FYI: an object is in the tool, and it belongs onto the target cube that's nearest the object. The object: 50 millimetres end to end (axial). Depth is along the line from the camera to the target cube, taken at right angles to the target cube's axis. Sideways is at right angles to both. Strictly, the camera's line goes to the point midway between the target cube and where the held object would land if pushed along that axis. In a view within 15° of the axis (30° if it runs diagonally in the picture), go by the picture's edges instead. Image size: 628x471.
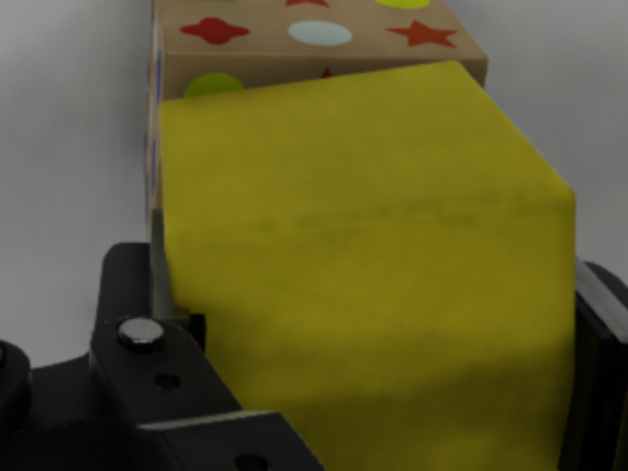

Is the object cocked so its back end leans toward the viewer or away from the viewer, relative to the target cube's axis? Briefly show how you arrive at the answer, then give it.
If it were straight, the object would be seen about 34° from end-on
It's seen about 28° from end-on
Its back end leans 34 - 28 = 6° toward the viewer, so its leading end points away from the viewer
Final answer: toward
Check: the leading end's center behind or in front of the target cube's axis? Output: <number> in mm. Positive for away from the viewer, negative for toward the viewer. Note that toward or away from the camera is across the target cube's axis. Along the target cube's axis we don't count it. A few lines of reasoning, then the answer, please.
Leading end at [319, 211], target cube at [311, 196]
Gap along the axis ≈ 3.7 mm
Pushed straight on, it lands at [315, 200]
Its miss has a component of 4.9 px away from the viewer
Scale that way ≈ 4.77 px/mm
Offset = 4.9 / 4.77 = 1.0 mm
Final answer: 1.0
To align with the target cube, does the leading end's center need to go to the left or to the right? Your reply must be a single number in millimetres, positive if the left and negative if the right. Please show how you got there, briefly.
Leading end at [319, 211], target cube at [311, 196]
Gap along the axis ≈ 3.7 mm
Pushed straight on, it lands at [315, 200]
Its miss has a component of 2.3 px to the right
Scale that way ≈ 5.76 px/mm
Offset = 2.3 / 5.76 = 0.4 mm
Final answer: 0.4
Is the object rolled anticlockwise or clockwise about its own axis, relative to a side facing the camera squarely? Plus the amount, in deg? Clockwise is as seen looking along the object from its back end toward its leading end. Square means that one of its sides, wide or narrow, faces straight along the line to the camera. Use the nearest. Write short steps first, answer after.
Across its leading end, its midline runs from [177, 229] to [464, 193]
Square to the camera, that would run from [184, 255] to [459, 166]
So it's rolled about 12° clockwise
Final answer: 12° clockwise
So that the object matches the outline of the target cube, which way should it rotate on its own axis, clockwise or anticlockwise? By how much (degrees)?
11° clockwise
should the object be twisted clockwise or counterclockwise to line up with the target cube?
clockwise
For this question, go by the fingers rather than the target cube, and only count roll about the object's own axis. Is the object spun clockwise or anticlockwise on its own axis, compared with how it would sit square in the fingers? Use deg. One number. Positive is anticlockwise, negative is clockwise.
10
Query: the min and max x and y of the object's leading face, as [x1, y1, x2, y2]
[157, 56, 469, 348]
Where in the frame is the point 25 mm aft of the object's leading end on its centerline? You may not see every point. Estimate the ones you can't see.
[345, 286]
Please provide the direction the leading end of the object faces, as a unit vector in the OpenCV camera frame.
[0.04, -0.37, 0.93]
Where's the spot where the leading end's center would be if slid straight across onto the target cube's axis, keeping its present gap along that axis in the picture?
[315, 207]
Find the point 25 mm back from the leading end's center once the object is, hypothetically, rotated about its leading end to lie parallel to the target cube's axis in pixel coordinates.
[348, 300]
